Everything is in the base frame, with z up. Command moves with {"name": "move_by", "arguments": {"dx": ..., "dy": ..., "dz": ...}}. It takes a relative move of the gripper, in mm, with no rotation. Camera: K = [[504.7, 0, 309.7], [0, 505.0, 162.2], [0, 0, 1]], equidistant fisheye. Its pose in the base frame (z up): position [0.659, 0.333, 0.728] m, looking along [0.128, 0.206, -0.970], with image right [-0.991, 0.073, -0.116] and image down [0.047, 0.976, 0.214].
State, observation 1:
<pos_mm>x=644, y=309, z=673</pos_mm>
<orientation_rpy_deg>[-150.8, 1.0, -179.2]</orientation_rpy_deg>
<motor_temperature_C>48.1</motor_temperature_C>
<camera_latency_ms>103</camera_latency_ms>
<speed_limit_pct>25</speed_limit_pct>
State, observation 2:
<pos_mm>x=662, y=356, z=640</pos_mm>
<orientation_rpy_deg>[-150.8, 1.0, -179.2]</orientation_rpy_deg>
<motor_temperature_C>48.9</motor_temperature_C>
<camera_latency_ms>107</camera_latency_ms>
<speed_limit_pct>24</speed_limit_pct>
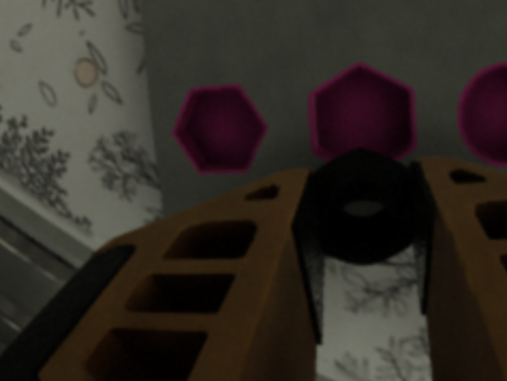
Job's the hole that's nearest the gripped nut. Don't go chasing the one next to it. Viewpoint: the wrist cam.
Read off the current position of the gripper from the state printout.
x=662, y=356, z=640
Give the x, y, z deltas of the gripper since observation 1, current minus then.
x=18, y=47, z=-33
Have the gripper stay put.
{"name": "move_by", "arguments": {"dx": 0, "dy": 0, "dz": 0}}
